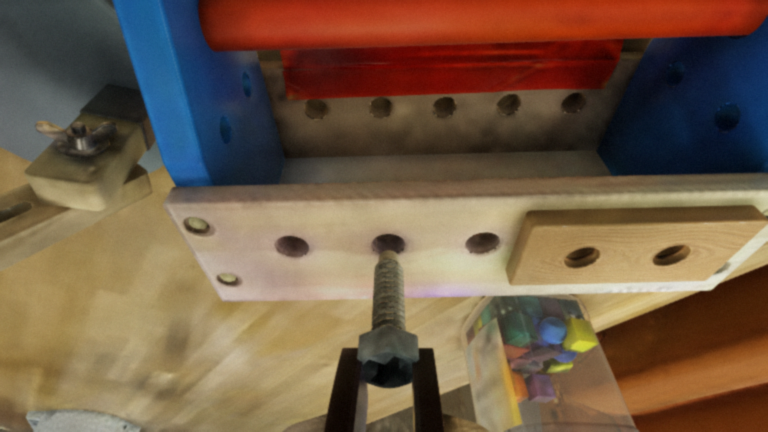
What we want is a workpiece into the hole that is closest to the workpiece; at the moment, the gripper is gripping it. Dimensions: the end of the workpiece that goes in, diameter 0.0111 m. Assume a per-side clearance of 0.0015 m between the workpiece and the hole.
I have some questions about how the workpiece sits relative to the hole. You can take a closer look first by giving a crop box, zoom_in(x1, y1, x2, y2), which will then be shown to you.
zoom_in(320, 170, 510, 360)
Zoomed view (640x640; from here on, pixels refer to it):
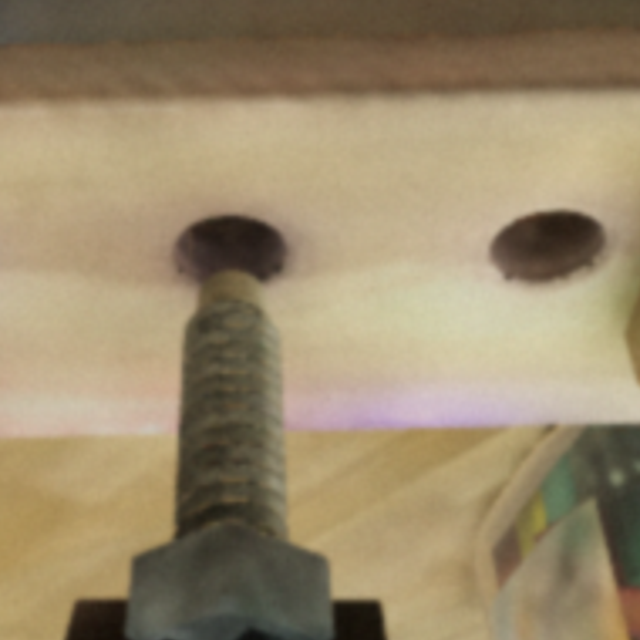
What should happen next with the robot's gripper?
Tilt the workpiece's tail end 11.5° away from the viewer, pivoting on its leading end. Shift the workpiece 1.5 mm away from the viewer. Then push it straight in.
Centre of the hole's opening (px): (229, 254)
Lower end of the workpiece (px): (232, 294)
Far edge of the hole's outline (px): (230, 288)
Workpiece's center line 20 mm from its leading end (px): (231, 417)
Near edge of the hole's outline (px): (228, 217)
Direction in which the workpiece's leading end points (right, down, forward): [0.02, -0.58, 0.82]
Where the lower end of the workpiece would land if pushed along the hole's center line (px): (230, 246)
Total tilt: 11.6°
